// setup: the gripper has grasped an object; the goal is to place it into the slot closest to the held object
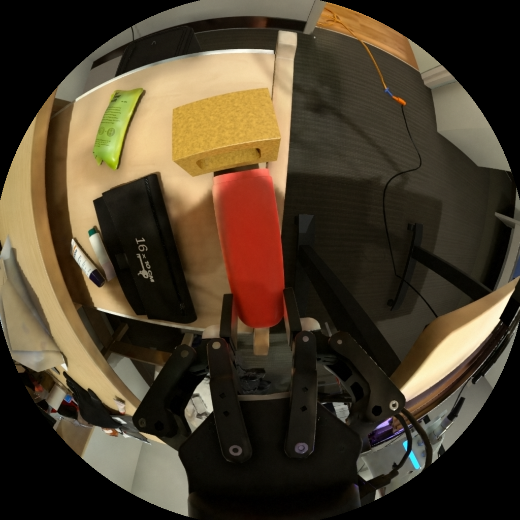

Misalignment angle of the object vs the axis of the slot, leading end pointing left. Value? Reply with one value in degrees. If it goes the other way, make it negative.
-0.4
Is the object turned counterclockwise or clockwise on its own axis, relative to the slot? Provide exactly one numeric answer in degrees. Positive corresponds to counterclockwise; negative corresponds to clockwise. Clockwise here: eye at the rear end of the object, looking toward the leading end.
-0.5
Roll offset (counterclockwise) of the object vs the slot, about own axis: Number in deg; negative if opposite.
-0.5
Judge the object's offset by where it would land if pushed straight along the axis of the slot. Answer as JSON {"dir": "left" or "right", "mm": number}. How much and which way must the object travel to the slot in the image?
{"dir": "left", "mm": 7.0}
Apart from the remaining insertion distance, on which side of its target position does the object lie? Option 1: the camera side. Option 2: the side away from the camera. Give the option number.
2
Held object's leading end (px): (240, 175)
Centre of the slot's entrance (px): (228, 159)
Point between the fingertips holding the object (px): (259, 298)
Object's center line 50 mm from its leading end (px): (250, 241)
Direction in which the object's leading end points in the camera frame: [-0.15, -0.98, -0.11]
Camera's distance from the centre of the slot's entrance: 13.9 cm
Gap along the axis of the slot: 11.8 mm
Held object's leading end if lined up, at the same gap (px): (230, 173)
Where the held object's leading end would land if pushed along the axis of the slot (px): (238, 161)
